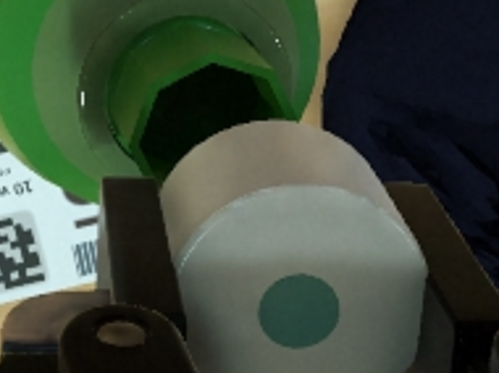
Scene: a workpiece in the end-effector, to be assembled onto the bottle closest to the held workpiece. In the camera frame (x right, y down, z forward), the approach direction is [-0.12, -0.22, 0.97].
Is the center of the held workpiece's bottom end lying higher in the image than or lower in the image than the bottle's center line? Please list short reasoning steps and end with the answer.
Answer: Leading end at (268, 230), bottle at (215, 137)
Gap along the axis ≈ 21.2 mm
Pushed straight on, it lands at (227, 170)
Its miss has a component of 33.3 px toward the bottom of the picture
Scale that way ≈ 6.76 px/mm
Offset = 33.3 / 6.76 = 4.9 mm
Final answer: Lower

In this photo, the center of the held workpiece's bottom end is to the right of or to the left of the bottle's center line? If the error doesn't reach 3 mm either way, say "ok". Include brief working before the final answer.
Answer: Leading end at (268, 230), bottle at (215, 137)
Gap along the axis ≈ 21.2 mm
Pushed straight on, it lands at (227, 170)
Its miss has a component of 13.1 px to the right
Scale that way ≈ 6.99 px/mm
Offset = 13.1 / 6.99 = 1.9 mm
Final answer: ok

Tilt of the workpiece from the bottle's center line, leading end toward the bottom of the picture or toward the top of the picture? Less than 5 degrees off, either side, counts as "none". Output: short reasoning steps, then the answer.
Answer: Leading end at (268, 230)
20 mm back along its center line: (297, 308)
If it were straight, that would be at (317, 301)
The difference has a component of 6.5 px toward the bottom of the picture
At about 8.34 px/mm, that's 6.5 / 8.34 = 0.8 mm
Its back end leans asin(0.8 / 20) = 2° that way, so its leading end points toward the top of the picture
Final answer: none

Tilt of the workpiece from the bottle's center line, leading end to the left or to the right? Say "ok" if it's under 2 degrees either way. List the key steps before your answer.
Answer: Leading end at (268, 230)
20 mm back along its center line: (297, 308)
If it were straight, that would be at (317, 301)
The difference has a component of 18.7 px to the left
At about 8.79 px/mm, that's 18.7 / 8.79 = 2.1 mm
Its back end leans asin(2.1 / 20) = 6° that way, so its leading end points to the right
Final answer: Right

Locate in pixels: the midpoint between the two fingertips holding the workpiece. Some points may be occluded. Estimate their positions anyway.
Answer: (257, 250)

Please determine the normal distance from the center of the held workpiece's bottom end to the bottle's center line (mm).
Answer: 5.3 mm
